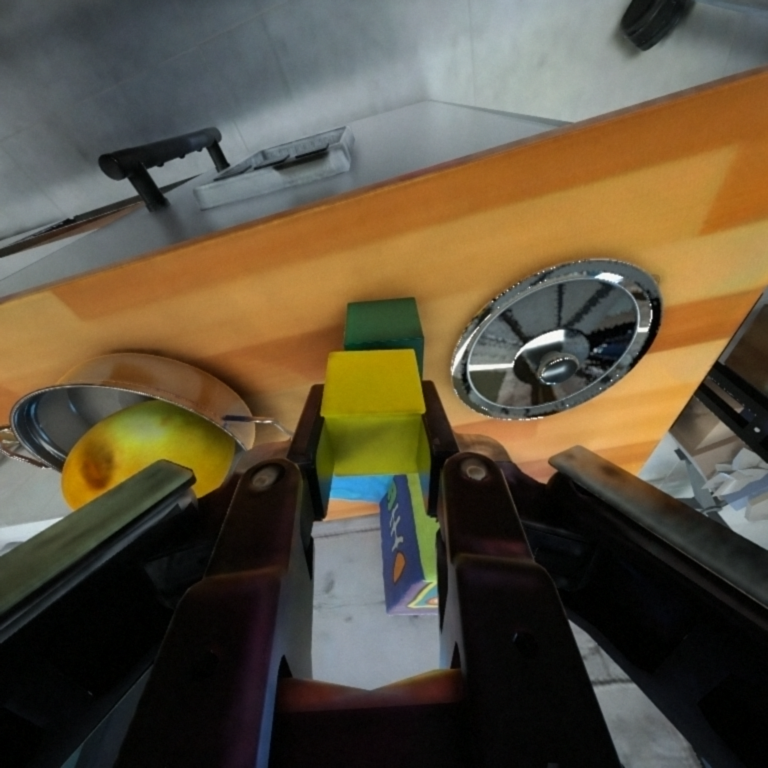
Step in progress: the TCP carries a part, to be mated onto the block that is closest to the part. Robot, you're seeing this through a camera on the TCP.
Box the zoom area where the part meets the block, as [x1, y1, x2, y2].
[230, 300, 450, 520]
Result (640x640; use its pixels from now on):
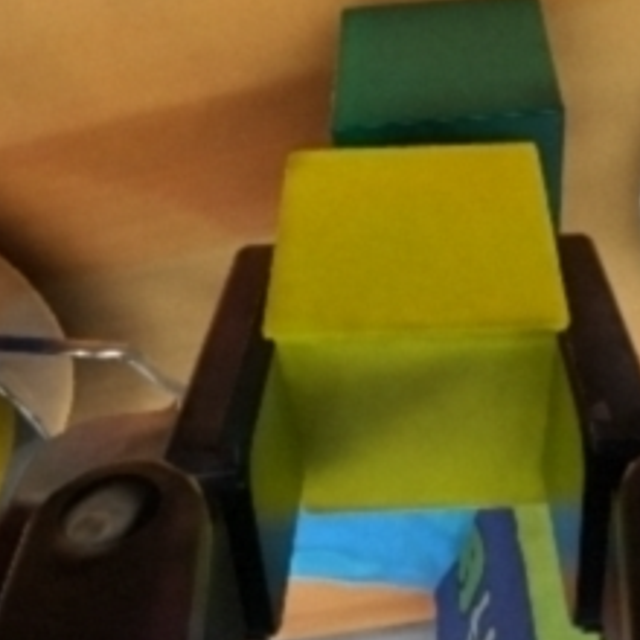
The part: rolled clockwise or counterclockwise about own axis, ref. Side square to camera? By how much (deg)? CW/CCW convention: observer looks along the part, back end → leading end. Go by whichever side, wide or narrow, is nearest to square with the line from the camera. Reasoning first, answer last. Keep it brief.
Across its leading end, its midline runs from (304, 246) to (529, 238)
Square to the camera, that would run from (304, 245) to (529, 240)
So it's rolled about 1° counterclockwise
=> counterclockwise, 1°
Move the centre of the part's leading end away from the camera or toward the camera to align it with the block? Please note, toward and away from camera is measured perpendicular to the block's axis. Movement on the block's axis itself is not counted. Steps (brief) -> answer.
Leading end at (417, 242), block at (453, 207)
Gap along the axis ≈ 7.2 mm
Pushed straight on, it lands at (416, 204)
Its miss has a component of 4.8 px toward the camera
Scale that way ≈ 5.62 px/mm
Offset = 4.8 / 5.62 = 0.9 mm
=> away
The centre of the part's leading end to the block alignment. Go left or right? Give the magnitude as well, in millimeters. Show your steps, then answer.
Leading end at (417, 242), block at (453, 207)
Gap along the axis ≈ 7.2 mm
Pushed straight on, it lands at (416, 204)
Its miss has a component of 37.3 px left
Scale that way ≈ 7.52 px/mm
Offset = 37.3 / 7.52 = 5.0 mm
=> right, 5.0 mm
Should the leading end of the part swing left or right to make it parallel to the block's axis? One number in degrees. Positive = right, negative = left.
0
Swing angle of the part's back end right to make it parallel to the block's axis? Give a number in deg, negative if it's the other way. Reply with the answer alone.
0
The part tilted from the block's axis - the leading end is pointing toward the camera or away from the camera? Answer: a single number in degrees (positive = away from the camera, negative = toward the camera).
1
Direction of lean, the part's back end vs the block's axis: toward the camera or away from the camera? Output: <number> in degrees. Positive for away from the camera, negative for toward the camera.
-1
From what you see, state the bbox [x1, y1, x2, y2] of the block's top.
[326, 107, 568, 292]
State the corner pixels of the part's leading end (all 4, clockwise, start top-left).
(287, 148), (536, 139), (524, 320), (318, 328)
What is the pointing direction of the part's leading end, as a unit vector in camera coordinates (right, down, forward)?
[-0.04, -0.68, 0.73]
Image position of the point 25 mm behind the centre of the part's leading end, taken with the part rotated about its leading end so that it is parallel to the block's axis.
(422, 405)
